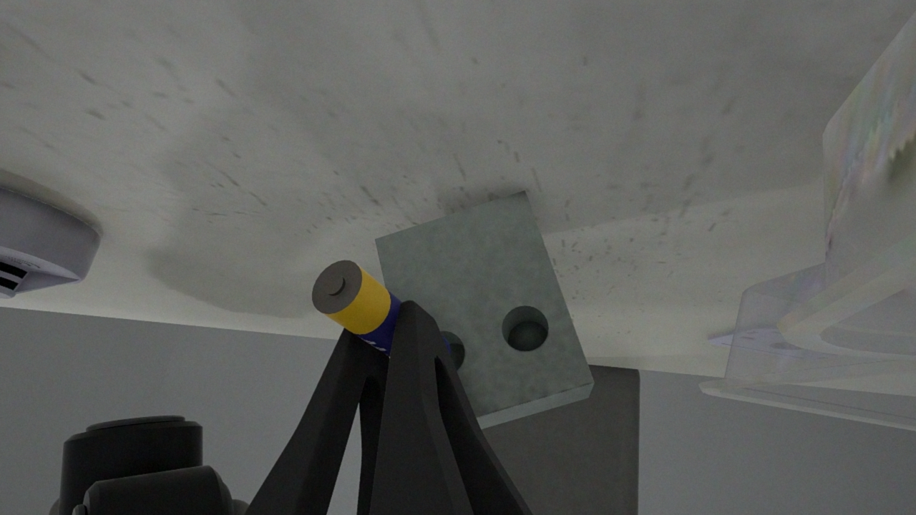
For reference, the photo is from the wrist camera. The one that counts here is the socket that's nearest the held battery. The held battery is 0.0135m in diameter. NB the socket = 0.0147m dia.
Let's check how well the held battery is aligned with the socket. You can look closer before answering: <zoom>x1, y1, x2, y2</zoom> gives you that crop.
<zoom>320, 270, 490, 440</zoom>
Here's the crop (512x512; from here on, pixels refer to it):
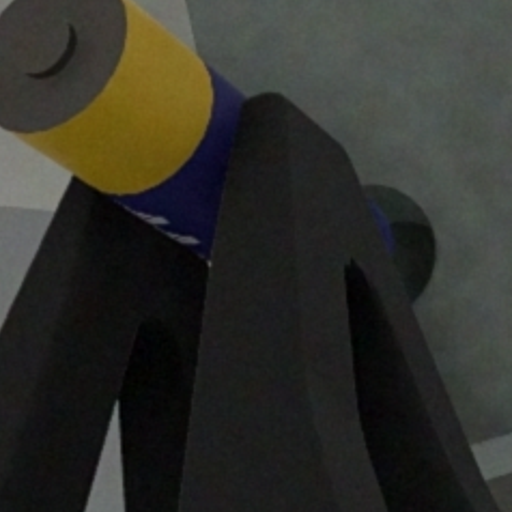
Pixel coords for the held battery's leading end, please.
[332, 257]
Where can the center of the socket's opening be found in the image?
[367, 252]
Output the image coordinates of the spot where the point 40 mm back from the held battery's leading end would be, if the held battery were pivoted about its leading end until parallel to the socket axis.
[212, 163]
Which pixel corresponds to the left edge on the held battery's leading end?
[271, 264]
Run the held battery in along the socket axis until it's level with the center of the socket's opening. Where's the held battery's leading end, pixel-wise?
[354, 275]
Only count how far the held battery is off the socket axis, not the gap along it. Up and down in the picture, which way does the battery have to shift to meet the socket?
Up
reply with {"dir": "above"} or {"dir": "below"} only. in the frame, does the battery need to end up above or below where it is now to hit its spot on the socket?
{"dir": "above"}
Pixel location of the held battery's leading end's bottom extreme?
[325, 324]
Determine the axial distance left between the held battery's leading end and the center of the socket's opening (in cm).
1.0 cm
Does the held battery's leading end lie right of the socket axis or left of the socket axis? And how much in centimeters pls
Left, 0.1 cm
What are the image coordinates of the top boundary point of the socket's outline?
[368, 183]
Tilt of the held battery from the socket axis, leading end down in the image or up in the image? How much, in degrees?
Down, 9°
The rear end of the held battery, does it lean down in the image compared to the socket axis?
No
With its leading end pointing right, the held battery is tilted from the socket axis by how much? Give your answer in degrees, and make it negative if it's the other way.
+13
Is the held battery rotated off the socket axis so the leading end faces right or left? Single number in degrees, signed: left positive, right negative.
-13
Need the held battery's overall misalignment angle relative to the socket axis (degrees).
16°
